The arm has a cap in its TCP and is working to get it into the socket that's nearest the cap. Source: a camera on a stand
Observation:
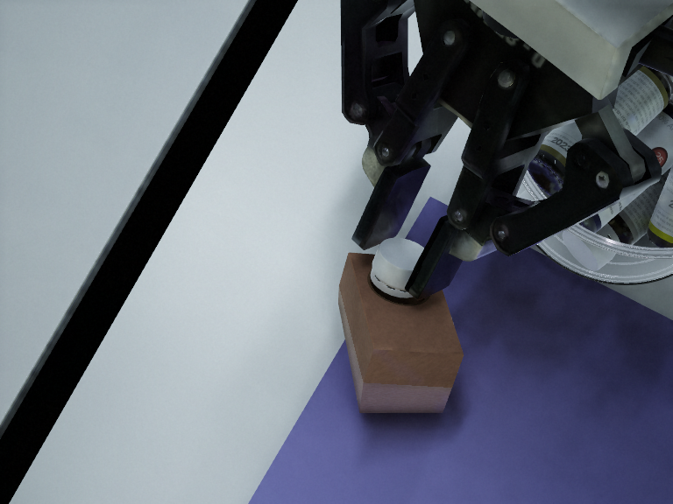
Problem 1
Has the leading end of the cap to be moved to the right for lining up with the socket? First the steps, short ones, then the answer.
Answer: Leading end at (395, 281), socket at (399, 284)
Gap along the axis ≈ 1.2 mm
Pushed straight in, it lands at (395, 283)
Its miss has a component of 4.2 px to the left
Scale that way ≈ 2.59 px/mm
Offset = 4.2 / 2.59 = 1.6 mm
Answer: Yes
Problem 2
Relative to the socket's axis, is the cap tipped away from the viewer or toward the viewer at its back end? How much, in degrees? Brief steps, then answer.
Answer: If it were straight, the cap would be seen about 54° from end-on
It's seen about 56° from end-on
Its back end leans 56 - 54 = 2° away from the viewer, so its leading end points toward the viewer
Answer: 2° away
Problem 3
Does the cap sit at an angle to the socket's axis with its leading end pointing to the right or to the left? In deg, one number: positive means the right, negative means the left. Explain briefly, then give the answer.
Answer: Leading end at (395, 281)
10 mm back along its center line: (403, 260)
If it were straight, that would be at (402, 261)
The difference has a component of 0.9 px to the right
At about 2.62 px/mm, that's 0.9 / 2.62 = 0.3 mm
Its back end leans asin(0.3 / 10) = 2° that way, so its leading end points to the left
Answer: -2
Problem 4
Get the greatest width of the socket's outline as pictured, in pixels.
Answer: 61
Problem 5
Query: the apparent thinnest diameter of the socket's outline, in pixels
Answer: 36
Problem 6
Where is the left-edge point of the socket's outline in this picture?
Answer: (370, 275)
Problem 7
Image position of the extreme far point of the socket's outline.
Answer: (404, 267)
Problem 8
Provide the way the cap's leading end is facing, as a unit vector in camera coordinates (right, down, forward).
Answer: [-0.26, 0.79, 0.55]
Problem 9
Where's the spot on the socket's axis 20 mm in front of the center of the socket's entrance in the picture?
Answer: (412, 244)
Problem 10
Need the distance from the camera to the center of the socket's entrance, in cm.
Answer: 59.5 cm
